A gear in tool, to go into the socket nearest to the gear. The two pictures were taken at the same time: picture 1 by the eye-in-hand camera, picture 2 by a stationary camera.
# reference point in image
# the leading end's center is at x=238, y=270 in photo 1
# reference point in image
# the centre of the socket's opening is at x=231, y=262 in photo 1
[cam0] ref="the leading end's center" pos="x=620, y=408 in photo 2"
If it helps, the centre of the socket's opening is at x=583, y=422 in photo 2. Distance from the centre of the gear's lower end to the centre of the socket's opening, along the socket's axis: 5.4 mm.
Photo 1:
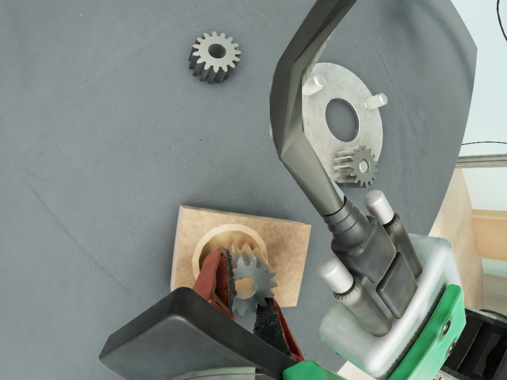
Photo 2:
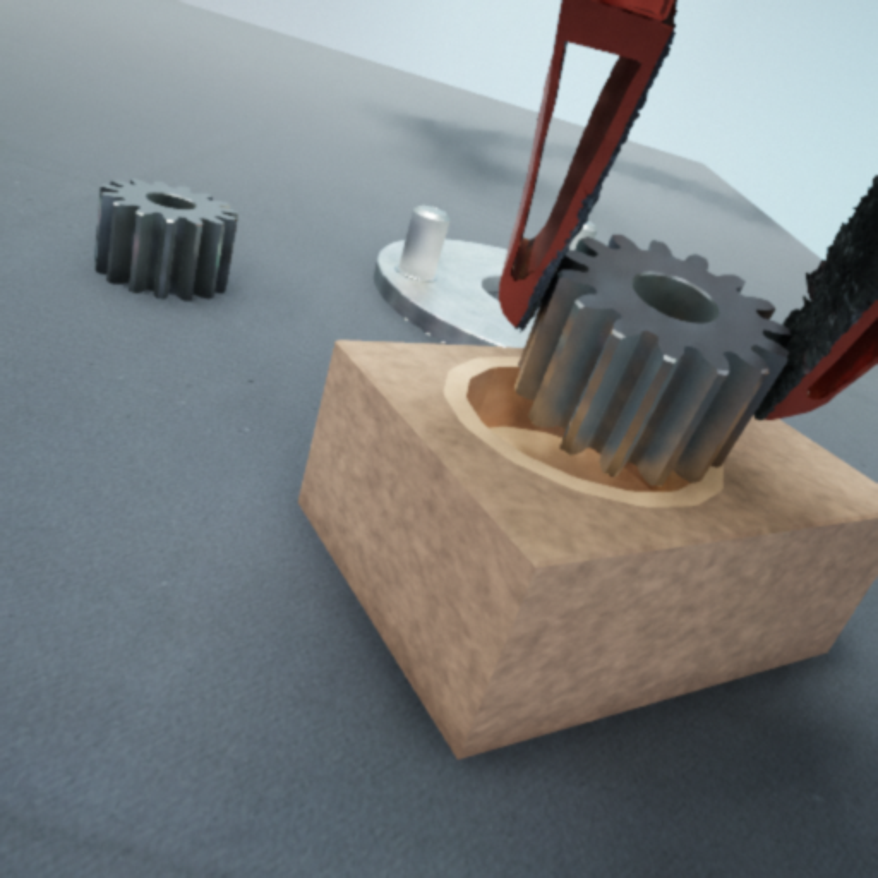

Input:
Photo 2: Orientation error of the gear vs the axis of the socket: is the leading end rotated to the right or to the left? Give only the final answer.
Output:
left
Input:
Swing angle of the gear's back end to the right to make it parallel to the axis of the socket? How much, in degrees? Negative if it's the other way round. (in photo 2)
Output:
-3
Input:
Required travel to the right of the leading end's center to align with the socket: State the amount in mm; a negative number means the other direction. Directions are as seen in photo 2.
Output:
-5.4
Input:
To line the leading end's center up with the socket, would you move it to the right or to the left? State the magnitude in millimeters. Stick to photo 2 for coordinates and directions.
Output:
left, 5.4 mm
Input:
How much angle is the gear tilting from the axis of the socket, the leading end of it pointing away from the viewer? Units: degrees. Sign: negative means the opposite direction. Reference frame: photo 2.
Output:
12
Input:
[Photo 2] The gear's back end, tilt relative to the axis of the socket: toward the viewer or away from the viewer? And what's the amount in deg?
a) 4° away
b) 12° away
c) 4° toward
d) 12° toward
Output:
d
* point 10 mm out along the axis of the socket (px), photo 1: x=235, y=266
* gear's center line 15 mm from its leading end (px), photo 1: x=241, y=280
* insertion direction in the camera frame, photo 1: [-0.36, 0.00, 0.93]
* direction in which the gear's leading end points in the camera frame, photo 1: [-0.21, -0.15, 0.97]
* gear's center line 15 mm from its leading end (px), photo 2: x=651, y=345
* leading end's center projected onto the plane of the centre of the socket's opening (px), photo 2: x=610, y=432
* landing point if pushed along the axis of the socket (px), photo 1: x=235, y=268
